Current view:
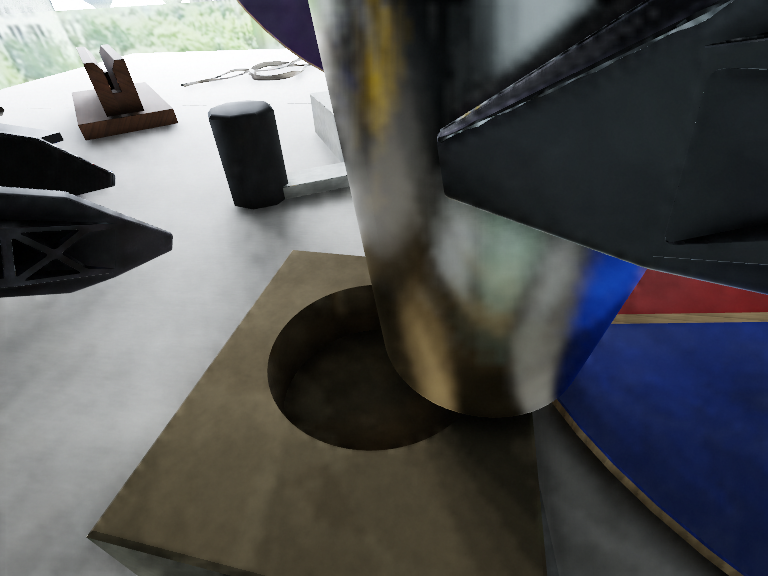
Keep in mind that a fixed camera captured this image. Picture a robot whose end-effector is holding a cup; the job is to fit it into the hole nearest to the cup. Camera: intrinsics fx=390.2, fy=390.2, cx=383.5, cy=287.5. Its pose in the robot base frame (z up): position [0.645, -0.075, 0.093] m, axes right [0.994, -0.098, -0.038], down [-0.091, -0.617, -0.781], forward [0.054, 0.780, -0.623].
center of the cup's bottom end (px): (477, 334)
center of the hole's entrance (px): (375, 350)
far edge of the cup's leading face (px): (472, 274)
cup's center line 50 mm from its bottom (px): (511, 116)
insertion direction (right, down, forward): [0.04, 0.78, 0.62]
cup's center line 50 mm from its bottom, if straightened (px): (513, 110)
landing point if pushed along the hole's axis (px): (476, 342)
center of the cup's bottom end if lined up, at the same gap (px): (374, 341)

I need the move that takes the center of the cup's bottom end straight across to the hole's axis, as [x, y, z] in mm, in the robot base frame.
[-24.5, 0.9, 0.0]

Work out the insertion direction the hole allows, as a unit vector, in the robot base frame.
[0.00, 0.00, -1.00]

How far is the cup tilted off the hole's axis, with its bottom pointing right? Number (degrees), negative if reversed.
1

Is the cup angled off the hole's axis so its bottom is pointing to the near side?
no

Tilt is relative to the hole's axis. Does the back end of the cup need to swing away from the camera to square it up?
Yes

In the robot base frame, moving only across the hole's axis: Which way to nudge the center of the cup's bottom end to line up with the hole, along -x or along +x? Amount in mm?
-x, 24.5 mm

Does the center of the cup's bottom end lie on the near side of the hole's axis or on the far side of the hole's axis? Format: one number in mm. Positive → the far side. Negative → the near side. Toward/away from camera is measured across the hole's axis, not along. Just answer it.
4.3

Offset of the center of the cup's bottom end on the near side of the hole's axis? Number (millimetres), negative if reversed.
-4.3
